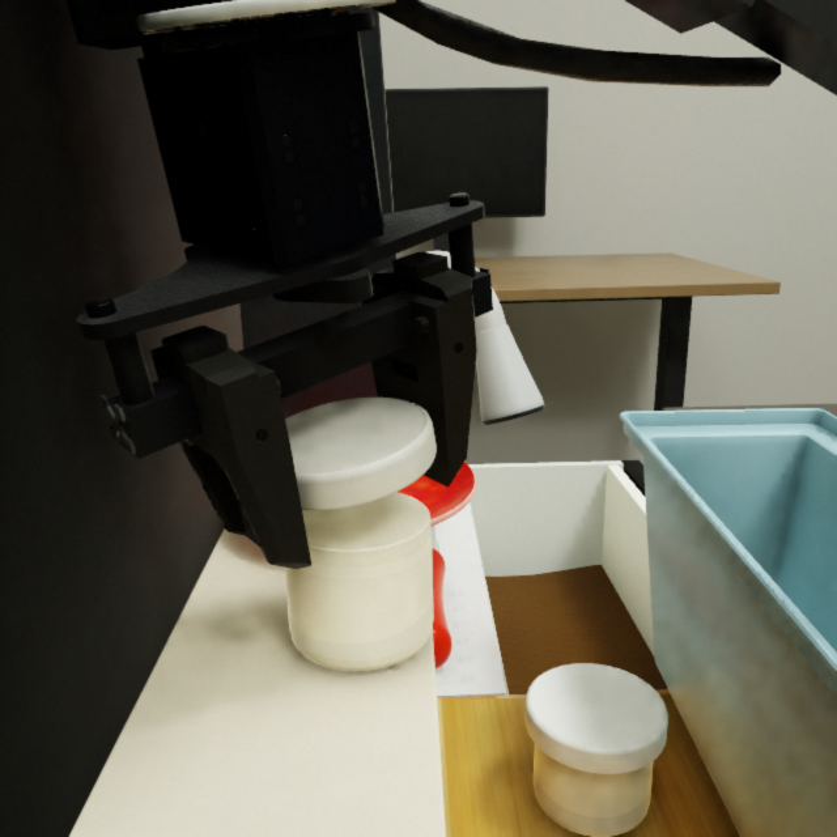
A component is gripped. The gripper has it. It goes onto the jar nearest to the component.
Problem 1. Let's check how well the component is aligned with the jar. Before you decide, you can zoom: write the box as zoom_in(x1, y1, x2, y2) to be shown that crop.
zoom_in(230, 380, 510, 660)
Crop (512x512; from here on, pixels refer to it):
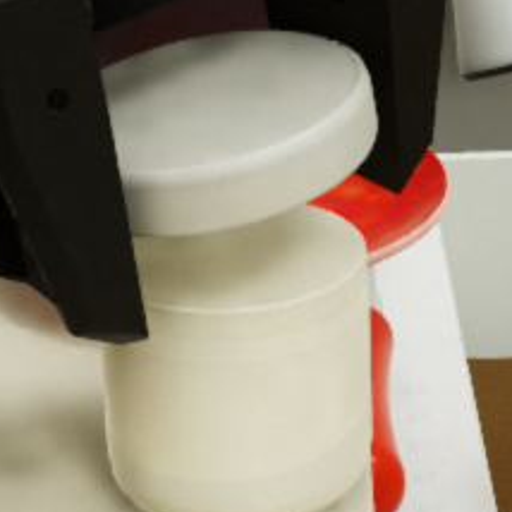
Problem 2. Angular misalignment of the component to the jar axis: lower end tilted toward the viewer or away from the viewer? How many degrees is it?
6 degrees away
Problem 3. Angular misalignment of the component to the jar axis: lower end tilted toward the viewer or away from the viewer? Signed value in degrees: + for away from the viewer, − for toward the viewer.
6
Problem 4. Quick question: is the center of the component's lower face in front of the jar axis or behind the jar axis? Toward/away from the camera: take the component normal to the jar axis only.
In front
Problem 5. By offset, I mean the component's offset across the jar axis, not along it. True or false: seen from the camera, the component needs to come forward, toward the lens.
False
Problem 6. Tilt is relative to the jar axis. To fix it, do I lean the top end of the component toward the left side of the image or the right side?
Right side
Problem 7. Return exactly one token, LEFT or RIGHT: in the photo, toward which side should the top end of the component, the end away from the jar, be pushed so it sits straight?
RIGHT
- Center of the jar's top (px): (232, 248)
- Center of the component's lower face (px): (215, 151)
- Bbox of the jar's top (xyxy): [94, 197, 365, 309]
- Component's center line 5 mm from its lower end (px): (208, 119)
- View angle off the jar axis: 66 degrees
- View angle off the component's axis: 64 degrees
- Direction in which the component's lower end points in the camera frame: [0.16, 0.90, 0.40]
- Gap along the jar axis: 18 mm
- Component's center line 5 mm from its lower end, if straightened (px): (214, 117)
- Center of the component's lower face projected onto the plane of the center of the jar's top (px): (221, 272)
